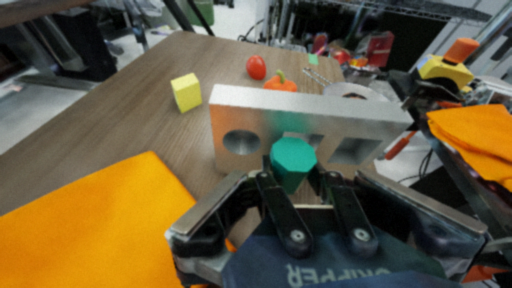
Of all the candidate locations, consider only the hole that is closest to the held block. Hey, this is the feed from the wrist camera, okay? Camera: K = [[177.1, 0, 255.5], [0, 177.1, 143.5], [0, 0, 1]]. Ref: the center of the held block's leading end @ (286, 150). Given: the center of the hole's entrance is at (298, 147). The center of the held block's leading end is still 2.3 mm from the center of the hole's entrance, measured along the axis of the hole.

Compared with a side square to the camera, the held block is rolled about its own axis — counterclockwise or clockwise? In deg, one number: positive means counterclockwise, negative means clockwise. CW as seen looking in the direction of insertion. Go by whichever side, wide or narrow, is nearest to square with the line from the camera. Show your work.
Across its leading end, its midline runs from (277, 150) to (295, 151)
Square to the camera, that would run from (277, 152) to (295, 149)
So it's rolled about 19° clockwise
Answer: -19
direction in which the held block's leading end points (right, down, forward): [0.00, -0.75, 0.66]
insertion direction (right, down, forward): [0.02, -0.76, 0.65]
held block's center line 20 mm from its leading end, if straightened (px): (288, 168)
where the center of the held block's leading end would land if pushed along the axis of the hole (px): (285, 149)
